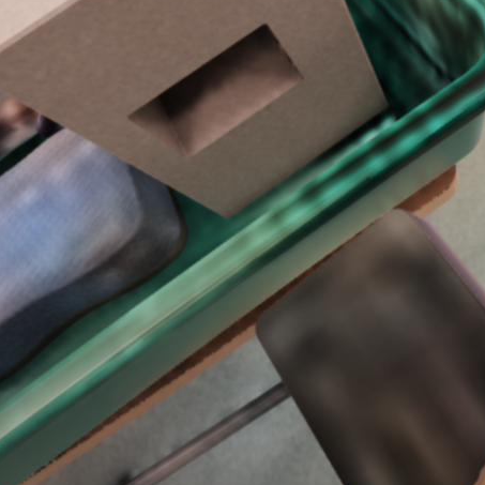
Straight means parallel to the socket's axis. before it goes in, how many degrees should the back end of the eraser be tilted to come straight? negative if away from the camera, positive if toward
+7°
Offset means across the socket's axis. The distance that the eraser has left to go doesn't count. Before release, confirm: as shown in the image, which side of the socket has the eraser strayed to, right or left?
Right
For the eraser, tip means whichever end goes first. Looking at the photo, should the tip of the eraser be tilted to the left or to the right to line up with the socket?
To the right.
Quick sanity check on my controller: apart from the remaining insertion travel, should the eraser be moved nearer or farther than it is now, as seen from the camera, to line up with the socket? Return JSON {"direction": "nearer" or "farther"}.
{"direction": "nearer"}
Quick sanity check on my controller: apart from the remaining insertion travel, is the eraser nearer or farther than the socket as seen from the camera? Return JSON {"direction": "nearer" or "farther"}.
{"direction": "farther"}
